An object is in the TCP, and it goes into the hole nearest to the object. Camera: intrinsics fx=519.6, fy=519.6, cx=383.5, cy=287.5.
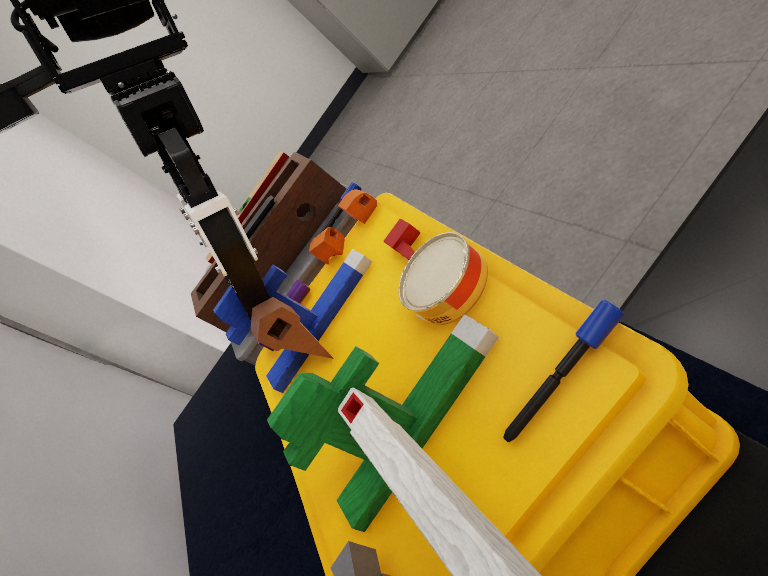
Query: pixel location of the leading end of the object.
(352, 401)
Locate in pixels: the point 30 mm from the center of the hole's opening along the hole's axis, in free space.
(288, 341)
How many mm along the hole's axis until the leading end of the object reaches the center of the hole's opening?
174 mm
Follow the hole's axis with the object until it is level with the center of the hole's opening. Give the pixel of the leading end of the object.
(280, 313)
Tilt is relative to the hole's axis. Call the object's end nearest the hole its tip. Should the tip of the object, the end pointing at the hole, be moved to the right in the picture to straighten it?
No
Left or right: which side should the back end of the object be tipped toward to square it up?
Right
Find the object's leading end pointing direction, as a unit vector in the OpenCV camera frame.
[-0.37, -0.19, 0.91]
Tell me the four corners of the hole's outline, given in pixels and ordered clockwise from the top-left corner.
(277, 317), (292, 325), (281, 341), (266, 333)
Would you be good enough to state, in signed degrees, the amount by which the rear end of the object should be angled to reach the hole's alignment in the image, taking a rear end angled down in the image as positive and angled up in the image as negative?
+7°
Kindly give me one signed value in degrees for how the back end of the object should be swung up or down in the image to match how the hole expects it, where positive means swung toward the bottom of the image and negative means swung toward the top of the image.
+7°
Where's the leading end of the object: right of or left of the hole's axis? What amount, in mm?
right, 2 mm
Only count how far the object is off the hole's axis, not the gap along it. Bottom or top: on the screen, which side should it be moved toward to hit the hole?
bottom
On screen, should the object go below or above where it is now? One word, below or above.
below
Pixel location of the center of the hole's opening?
(279, 329)
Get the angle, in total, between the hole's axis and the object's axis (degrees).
8°
